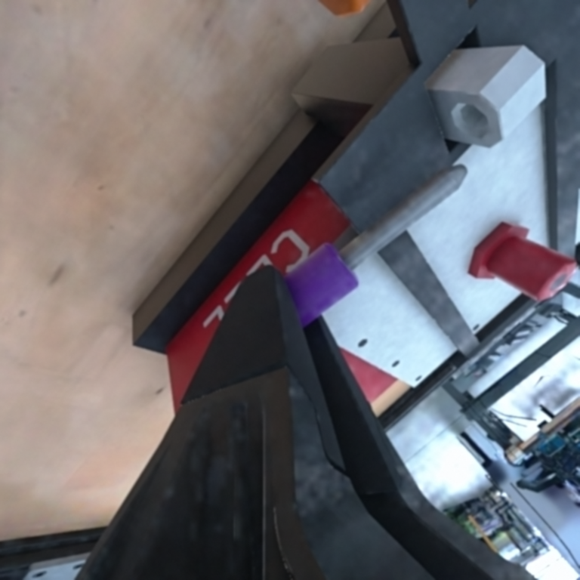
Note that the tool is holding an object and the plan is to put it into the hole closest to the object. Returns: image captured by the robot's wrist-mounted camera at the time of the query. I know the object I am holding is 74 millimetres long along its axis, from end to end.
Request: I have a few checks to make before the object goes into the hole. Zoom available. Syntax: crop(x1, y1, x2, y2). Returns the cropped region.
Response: crop(250, 10, 580, 340)
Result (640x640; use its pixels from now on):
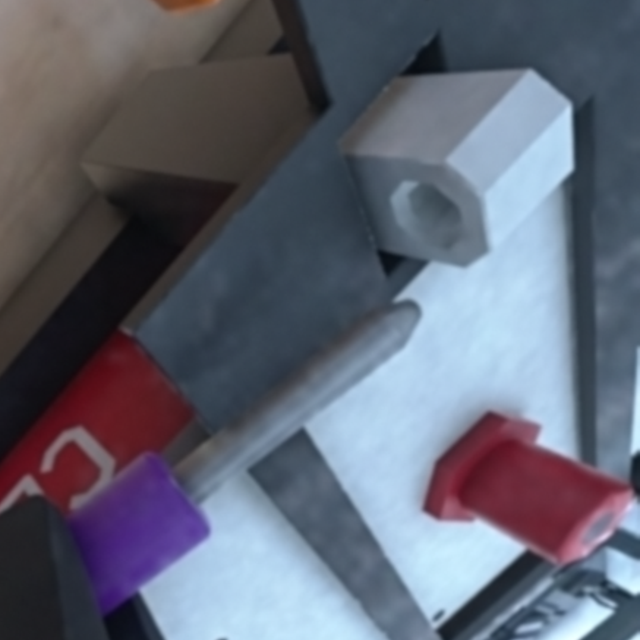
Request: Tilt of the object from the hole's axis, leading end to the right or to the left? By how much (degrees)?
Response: right, 8.1°
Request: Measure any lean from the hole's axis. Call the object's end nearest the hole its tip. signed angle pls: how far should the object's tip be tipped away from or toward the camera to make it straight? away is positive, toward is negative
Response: +5.2°
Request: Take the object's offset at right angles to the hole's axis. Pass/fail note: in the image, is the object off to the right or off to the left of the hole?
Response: Off to the right
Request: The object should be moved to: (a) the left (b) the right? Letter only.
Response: a
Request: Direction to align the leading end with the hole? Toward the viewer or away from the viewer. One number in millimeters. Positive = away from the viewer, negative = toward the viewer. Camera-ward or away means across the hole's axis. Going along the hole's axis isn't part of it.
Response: 5.3
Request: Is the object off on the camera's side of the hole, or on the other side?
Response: the camera's side
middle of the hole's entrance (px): (427,216)
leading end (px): (415,306)
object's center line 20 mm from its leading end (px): (272,419)
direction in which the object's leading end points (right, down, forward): [0.75, -0.60, -0.29]
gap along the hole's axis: 10.9 mm
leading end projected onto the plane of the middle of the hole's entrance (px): (491,229)
